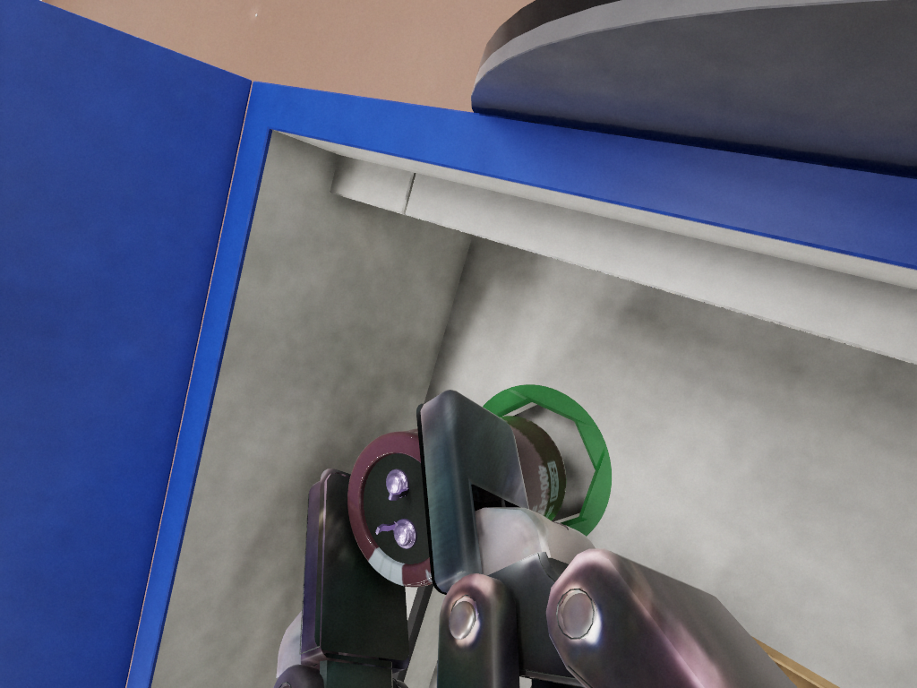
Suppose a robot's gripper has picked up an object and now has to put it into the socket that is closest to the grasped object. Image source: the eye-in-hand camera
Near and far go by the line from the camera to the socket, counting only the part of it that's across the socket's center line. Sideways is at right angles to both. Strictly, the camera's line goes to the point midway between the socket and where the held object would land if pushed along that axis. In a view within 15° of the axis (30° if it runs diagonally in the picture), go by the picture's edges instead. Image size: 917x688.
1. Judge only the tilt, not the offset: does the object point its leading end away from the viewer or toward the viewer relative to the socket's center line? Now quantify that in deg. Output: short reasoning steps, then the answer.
If it were straight, the object would be seen about 32° from end-on
It's seen about 32° from end-on
Its rear end leans 32 - 32 = 0°
So: 0°
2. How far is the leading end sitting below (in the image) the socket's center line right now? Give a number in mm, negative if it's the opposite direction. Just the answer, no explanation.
0.3
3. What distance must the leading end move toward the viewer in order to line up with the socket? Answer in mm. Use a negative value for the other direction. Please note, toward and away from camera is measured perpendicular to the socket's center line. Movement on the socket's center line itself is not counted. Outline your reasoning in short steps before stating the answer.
Leading end at (515, 473), socket at (532, 466)
Gap along the axis ≈ 4.9 mm
Pushed straight in, it lands at (524, 470)
Its miss has a component of 8.3 px away from the viewer
Scale that way ≈ 3.21 px/mm
Offset = 8.3 / 3.21 = 2.6 mm
So: 2.6
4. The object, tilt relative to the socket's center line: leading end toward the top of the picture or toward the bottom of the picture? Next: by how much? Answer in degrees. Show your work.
Leading end at (515, 473)
50 mm back along its center line: (385, 513)
If it were straight, that would be at (386, 517)
The difference has a component of 4.3 px toward the top of the picture
At about 5.34 px/mm, that's 4.3 / 5.34 = 0.8 mm
Its rear end leans asin(0.8 / 50) = 1° that way, so its leading end points toward the bottom of the picture
So: 1° down
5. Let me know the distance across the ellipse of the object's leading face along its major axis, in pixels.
119
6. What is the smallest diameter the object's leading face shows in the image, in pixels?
98
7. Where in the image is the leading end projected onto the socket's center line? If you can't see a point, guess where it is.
(523, 469)
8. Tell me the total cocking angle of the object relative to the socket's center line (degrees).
1
